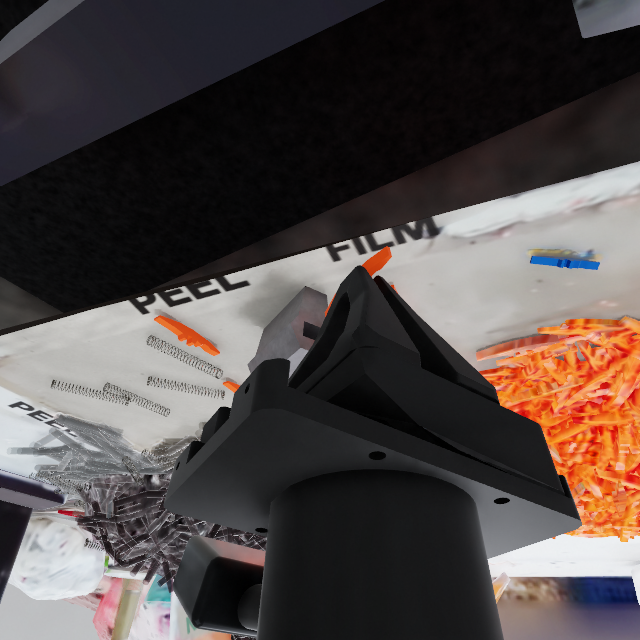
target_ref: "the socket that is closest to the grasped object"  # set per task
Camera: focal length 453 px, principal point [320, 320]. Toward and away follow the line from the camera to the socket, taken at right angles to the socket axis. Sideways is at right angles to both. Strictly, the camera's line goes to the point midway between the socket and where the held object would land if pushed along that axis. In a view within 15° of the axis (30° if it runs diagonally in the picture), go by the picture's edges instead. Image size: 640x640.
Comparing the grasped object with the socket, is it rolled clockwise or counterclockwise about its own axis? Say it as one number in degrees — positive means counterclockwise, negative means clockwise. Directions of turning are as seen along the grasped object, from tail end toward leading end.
5
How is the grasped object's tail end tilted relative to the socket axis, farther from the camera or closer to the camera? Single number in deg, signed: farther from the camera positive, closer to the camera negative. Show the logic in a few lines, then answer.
If it were straight, the grasped object would be seen about 46° from end-on
It's seen about 51° from end-on
Its tail end leans 51 - 46 = 5° farther from the camera, so its leading end points closer to the camera
So: 5
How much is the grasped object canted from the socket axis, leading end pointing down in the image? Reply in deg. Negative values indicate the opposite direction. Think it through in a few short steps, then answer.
Leading end at [326, 317]
30 mm back along its center line: [364, 278]
If it were straight, that would be at [364, 284]
The difference has a component of 4.1 px up in the image
At about 2.32 px/mm, that's 4.1 / 2.32 = 1.8 mm
Its tail end leans asin(1.8 / 30) = 3° that way, so its leading end points down in the image
So: 3
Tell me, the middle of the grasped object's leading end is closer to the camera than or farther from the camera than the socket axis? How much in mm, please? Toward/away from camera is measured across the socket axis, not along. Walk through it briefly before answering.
Leading end at [326, 317], socket at [313, 332]
Gap along the axis ≈ 17.8 mm
Pushed straight in, it lands at [307, 334]
Its miss has a component of 6.3 px closer to the camera
Scale that way ≈ 1.44 px/mm
Offset = 6.3 / 1.44 = 4.4 mm
So: 4.4 mm closer
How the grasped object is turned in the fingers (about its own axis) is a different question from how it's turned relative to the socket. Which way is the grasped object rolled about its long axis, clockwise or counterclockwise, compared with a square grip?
Counterclockwise
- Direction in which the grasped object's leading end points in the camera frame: [-0.54, 0.55, 0.64]
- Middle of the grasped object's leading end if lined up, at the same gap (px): [333, 315]
